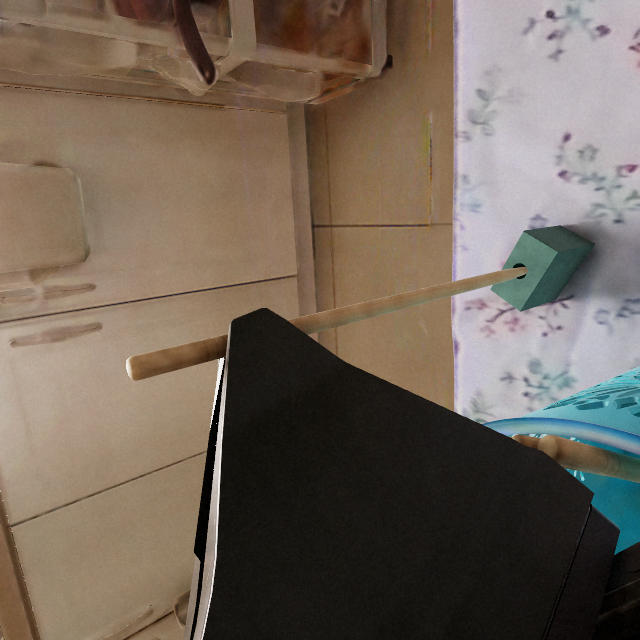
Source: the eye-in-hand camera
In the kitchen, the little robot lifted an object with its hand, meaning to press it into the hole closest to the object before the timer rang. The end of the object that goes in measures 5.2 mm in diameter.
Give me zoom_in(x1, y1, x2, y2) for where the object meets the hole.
zoom_in(470, 200, 580, 310)
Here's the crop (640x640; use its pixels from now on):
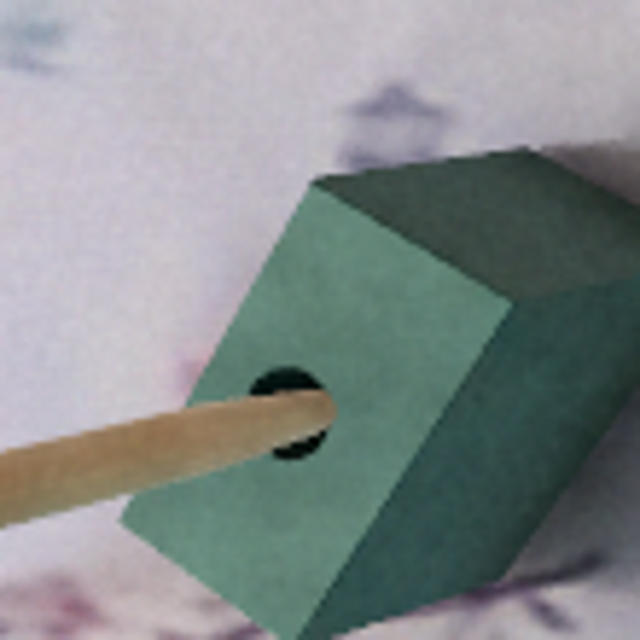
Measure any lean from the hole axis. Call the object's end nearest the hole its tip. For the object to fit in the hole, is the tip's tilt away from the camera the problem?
Yes
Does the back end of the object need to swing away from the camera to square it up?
Yes
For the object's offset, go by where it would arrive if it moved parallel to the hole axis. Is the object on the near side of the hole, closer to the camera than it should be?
Yes
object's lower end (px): [319, 409]
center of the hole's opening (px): [287, 414]
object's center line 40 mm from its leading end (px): [75, 471]
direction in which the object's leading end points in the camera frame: [0.75, -0.19, 0.63]
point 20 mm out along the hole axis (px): [159, 445]
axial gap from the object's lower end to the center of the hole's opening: 5.8 mm
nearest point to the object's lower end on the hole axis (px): [251, 422]
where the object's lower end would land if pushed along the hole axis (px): [355, 401]
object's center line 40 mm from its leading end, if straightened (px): [41, 478]
